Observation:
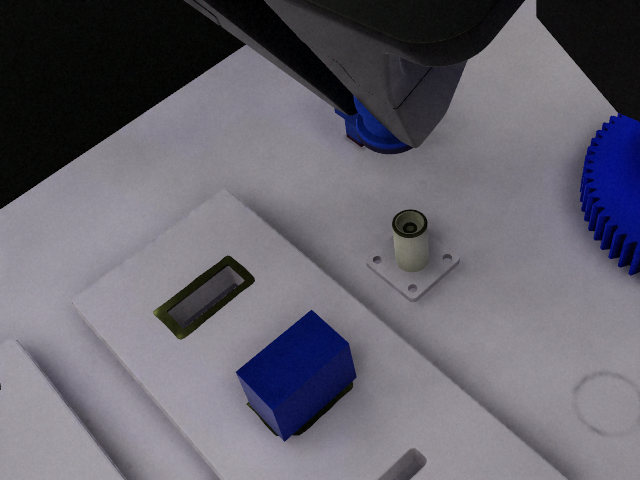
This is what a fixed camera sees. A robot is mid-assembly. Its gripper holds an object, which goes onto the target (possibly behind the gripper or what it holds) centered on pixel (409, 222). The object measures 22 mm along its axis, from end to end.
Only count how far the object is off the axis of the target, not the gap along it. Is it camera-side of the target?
No.
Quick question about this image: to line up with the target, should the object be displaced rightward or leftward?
It should be displaced rightward.
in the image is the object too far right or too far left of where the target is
too far left
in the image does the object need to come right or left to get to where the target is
right
